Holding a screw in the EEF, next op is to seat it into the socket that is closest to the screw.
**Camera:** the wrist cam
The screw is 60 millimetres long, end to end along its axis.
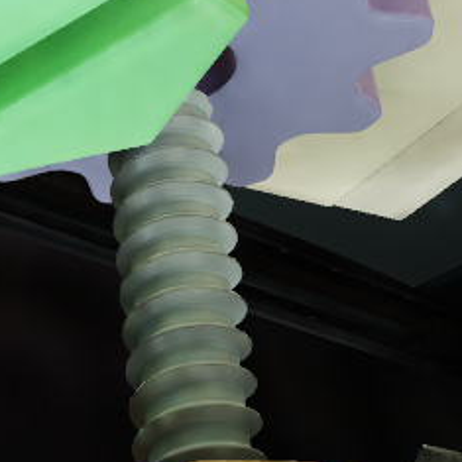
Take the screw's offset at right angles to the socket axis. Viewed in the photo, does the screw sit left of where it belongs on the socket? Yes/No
Yes
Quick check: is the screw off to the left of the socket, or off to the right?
It's off to the left.
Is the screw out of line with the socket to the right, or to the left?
left
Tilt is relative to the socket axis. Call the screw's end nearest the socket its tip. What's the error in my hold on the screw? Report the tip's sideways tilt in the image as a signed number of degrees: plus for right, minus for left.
1.6°
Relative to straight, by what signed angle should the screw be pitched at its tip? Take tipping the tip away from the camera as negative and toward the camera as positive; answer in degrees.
+4.9°
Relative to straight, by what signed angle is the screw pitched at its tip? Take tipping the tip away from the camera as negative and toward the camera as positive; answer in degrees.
-4.9°
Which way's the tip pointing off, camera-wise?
Away from the camera.
